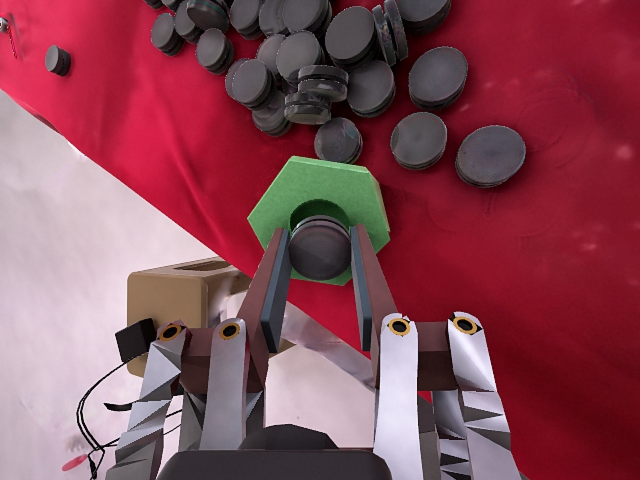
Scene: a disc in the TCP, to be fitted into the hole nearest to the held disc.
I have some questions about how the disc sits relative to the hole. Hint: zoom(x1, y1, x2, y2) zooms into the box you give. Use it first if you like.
zoom(220, 120, 370, 270)
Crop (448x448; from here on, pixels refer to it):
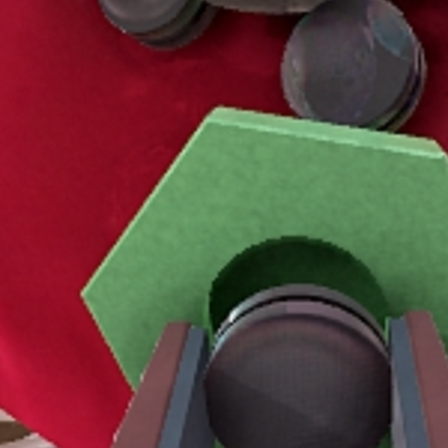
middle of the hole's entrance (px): (295, 327)
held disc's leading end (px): (300, 366)
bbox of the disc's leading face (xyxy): [211, 282, 390, 442]
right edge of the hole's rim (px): (388, 337)
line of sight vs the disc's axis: 27°
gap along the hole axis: 7 mm
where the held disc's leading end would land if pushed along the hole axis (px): (302, 351)

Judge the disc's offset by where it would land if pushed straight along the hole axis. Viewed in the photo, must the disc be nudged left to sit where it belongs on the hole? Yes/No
Yes

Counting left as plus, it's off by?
-2 mm

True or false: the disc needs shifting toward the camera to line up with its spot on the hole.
True

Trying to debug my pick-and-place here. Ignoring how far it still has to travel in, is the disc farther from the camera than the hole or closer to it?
Farther

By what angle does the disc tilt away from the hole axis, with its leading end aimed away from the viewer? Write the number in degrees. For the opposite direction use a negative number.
-2
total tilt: 2°
